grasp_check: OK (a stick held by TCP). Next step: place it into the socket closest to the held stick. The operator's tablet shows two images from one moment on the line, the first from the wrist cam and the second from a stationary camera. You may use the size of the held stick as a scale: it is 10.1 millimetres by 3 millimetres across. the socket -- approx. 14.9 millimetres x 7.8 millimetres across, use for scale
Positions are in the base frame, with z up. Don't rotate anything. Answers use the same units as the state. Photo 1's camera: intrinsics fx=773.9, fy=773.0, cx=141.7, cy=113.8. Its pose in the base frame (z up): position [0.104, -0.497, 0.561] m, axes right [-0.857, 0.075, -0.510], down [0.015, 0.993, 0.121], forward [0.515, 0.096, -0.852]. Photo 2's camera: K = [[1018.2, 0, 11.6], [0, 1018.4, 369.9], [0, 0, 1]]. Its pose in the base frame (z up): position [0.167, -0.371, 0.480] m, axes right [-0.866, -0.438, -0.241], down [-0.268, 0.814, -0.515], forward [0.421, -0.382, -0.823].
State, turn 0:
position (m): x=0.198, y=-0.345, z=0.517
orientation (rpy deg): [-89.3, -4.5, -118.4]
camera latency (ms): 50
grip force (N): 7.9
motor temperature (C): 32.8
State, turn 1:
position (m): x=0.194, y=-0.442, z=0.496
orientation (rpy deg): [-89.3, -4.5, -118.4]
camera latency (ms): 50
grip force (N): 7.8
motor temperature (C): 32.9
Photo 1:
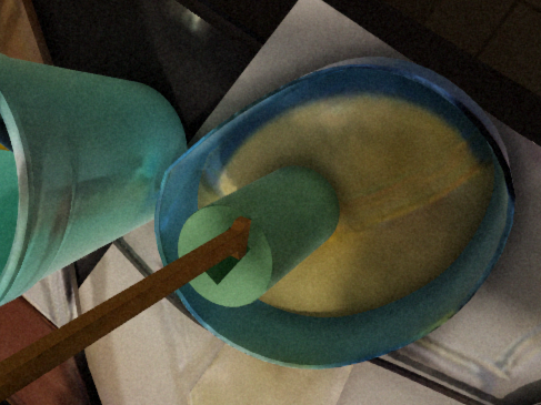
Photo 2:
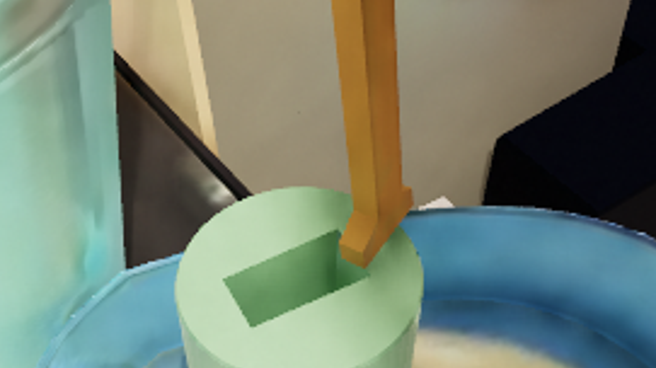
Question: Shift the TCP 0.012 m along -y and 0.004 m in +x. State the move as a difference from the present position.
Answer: x=0.004, y=-0.012, z=0.000
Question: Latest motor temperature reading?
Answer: 32.9 C
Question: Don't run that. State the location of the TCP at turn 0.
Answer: x=0.198, y=-0.345, z=0.517
